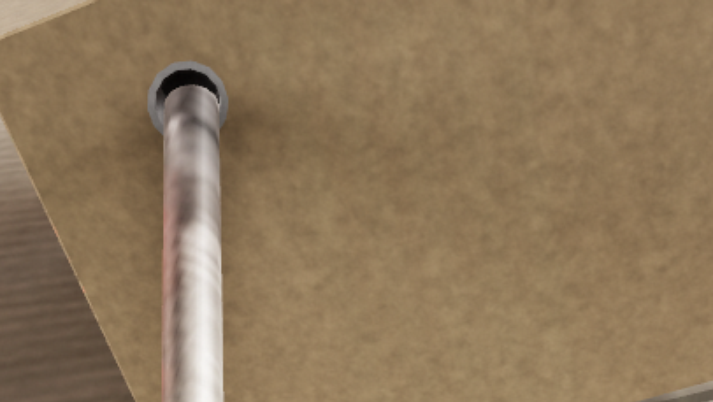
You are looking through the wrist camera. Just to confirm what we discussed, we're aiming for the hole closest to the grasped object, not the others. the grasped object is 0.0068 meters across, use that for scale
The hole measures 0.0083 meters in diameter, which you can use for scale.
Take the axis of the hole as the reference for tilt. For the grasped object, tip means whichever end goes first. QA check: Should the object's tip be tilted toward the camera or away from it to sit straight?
The tip should be tilted 25° away from the camera.
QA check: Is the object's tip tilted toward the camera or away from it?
The tip is tilted 25° toward the camera.
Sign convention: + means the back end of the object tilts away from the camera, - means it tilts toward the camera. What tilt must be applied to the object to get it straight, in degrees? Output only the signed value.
-25
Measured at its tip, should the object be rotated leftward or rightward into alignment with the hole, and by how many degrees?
Rightward, 2°
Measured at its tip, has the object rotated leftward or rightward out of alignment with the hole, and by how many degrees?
Leftward, 2°
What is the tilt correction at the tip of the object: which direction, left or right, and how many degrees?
Right, 2°
